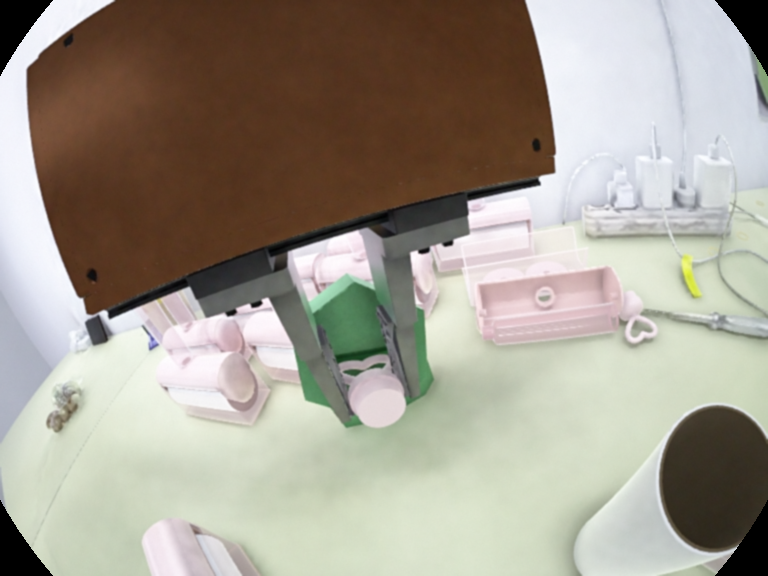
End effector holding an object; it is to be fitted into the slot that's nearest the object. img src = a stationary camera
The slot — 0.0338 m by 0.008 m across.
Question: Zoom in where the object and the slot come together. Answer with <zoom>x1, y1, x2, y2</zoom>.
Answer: <zoom>280, 300, 430, 450</zoom>
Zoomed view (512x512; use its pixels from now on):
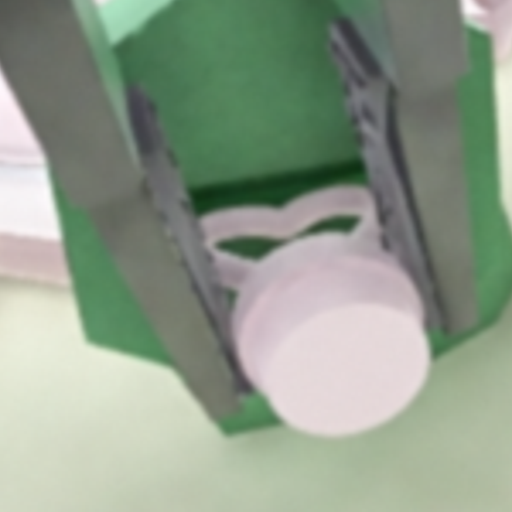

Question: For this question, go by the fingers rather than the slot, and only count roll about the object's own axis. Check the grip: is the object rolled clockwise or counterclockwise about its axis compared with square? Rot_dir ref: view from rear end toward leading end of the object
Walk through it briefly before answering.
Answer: Across its leading end, its midline runs from (193, 223) to (357, 188)
Square in the fingers, that would run from (196, 233) to (355, 178)
So it's rolled about 9° clockwise
So: Clockwise

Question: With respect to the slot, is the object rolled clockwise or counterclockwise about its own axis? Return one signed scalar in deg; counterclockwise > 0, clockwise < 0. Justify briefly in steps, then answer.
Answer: Across its leading end, its midline runs from (193, 223) to (357, 188)
Matched to the slot, that would run from (193, 221) to (357, 190)
So it's rolled about 1° counterclockwise
So: 1

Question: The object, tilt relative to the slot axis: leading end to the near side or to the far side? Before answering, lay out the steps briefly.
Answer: Leading end at (276, 206)
30 mm back along its center line: (328, 325)
If it were straight, that would be at (319, 308)
The difference has a component of 19.9 px to the far side
At about 7.14 px/mm, that's 19.9 / 7.14 = 2.8 mm
Its rear end leans asin(2.8 / 30) = 5° that way, so its leading end points to the near side
So: Near side

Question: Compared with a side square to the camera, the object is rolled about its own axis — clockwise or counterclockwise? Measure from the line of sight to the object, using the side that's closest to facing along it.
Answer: Clockwise

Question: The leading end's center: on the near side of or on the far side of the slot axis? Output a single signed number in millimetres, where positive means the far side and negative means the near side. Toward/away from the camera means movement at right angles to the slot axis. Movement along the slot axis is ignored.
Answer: 0.4

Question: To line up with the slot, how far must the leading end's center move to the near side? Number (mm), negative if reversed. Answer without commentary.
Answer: 0.4
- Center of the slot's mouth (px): (286, 197)
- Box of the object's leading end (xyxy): [193, 181, 357, 230]
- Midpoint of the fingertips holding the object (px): (327, 328)
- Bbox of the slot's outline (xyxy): [169, 155, 399, 237]
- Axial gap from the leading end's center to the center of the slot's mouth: 0.6 mm
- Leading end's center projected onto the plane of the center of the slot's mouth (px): (275, 204)
